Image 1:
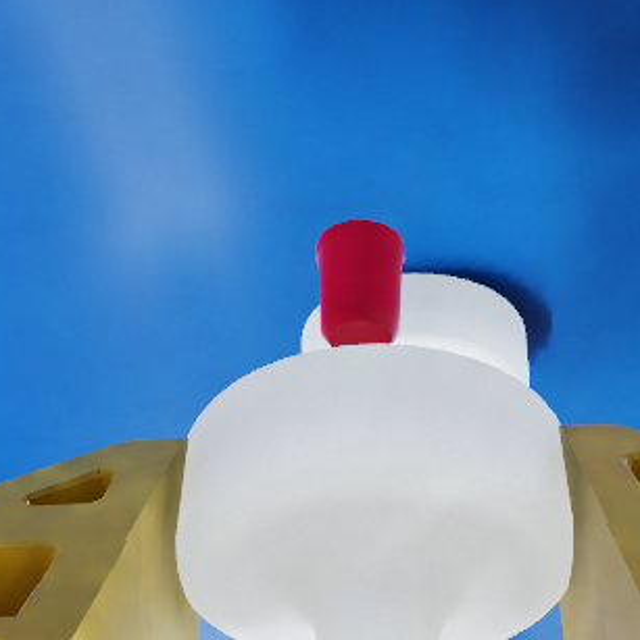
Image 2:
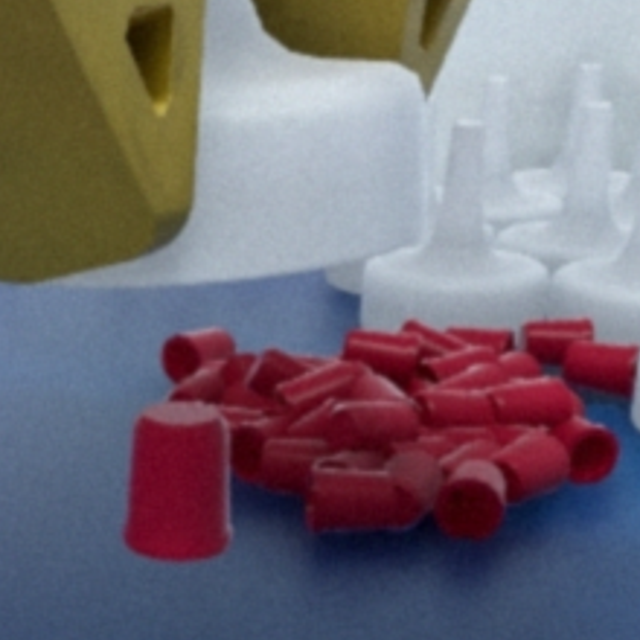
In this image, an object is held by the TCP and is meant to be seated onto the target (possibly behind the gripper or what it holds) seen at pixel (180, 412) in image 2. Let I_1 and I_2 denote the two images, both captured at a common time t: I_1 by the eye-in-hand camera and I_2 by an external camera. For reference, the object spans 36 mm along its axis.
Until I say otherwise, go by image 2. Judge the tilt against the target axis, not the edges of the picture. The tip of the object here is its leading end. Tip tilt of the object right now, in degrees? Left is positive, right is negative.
-5°

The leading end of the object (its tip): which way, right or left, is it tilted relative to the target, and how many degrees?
Right, 5°

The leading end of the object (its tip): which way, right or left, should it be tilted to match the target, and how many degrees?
Left, 5°

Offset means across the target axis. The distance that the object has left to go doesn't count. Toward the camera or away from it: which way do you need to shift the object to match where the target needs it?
Toward

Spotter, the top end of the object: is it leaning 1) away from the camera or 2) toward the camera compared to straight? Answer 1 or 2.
1

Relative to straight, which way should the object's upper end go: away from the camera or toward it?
Its upper end should go toward the camera.

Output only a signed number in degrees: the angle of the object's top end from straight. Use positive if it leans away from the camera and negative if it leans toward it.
3

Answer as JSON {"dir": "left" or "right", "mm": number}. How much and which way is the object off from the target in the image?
{"dir": "right", "mm": 1}

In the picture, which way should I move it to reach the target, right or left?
left

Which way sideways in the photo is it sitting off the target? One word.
right
